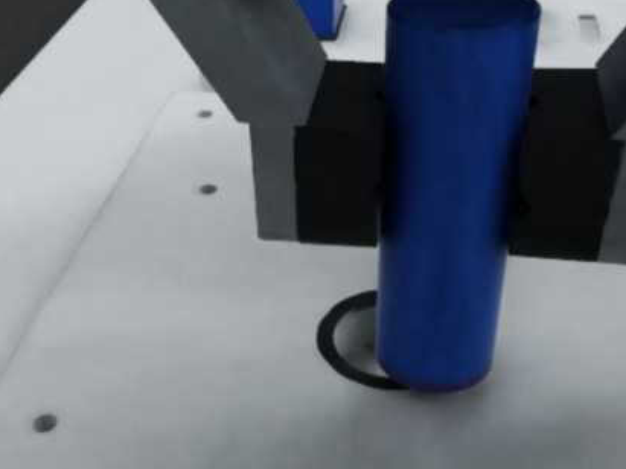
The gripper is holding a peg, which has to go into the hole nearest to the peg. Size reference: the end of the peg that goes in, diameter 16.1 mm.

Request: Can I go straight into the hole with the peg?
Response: Not yet. Shift the peg 6 mm left and 5 mm away from the camera. Then push it straight in.
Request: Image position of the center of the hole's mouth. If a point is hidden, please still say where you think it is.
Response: [392, 337]
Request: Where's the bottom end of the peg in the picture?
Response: [433, 356]
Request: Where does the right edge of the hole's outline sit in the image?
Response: [452, 340]
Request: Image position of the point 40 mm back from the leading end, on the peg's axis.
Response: [457, 88]
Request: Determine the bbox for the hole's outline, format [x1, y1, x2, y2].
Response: [333, 300, 452, 377]
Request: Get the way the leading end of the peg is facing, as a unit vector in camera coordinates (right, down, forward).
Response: [0.05, 0.78, 0.62]
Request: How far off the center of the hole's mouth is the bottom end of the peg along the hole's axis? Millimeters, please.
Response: 2 mm
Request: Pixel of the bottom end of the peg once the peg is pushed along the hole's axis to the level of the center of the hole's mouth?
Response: [432, 364]
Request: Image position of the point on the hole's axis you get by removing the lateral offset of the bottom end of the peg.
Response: [392, 329]
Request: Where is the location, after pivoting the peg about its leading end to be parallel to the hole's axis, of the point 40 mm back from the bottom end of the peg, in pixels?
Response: [455, 90]
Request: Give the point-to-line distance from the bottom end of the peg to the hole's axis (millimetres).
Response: 8 mm
